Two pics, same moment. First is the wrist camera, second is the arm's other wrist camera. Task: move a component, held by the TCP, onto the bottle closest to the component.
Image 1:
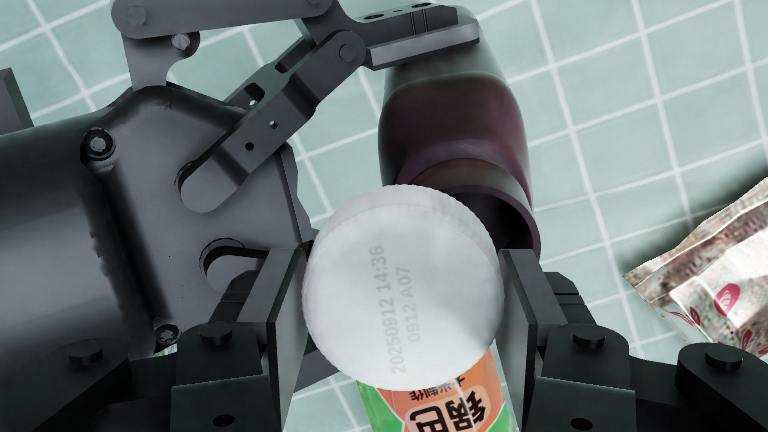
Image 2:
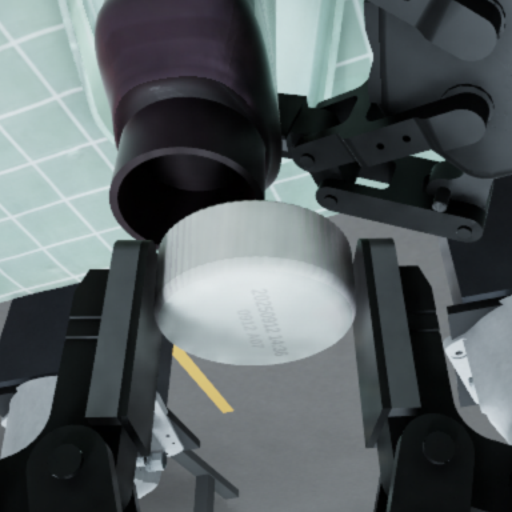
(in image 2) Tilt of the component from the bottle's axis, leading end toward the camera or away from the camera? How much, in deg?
Toward, 5°
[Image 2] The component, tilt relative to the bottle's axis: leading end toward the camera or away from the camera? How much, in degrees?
Toward, 5°
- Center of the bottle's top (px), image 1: (467,252)
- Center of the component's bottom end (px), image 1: (403,274)
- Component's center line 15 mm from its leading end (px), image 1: (402,305)
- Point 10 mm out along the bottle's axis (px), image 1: (471,272)
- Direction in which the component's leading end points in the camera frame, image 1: [0.03, -0.33, 0.94]
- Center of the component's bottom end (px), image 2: (256,260)
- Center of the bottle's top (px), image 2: (188,207)
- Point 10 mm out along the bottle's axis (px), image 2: (185,240)
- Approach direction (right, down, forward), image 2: [-0.06, -0.78, 0.63]
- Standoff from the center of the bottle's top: 14.3 mm
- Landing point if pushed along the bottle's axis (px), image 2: (256,213)
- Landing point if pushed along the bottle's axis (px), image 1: (402,244)
